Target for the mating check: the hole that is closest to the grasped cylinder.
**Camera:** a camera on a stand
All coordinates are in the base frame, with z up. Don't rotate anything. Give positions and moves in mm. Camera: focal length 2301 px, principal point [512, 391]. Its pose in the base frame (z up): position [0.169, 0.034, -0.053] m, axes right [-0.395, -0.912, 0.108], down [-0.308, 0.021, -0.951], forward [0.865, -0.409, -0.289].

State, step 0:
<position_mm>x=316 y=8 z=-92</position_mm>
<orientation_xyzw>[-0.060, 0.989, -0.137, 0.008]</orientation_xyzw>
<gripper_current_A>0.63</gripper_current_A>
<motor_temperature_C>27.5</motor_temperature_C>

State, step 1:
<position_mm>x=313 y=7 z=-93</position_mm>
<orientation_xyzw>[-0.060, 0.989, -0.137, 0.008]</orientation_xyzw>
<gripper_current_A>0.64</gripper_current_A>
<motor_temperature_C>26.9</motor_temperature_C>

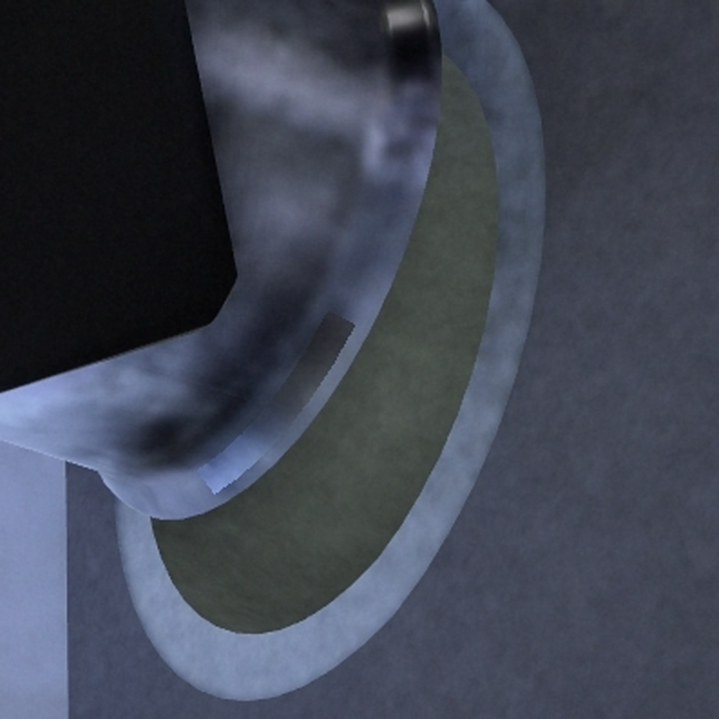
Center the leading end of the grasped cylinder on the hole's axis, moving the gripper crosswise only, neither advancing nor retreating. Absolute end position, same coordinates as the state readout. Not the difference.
x=311 y=8 z=-99
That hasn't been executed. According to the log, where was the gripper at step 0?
x=316 y=8 z=-92
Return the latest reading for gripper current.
0.64 A
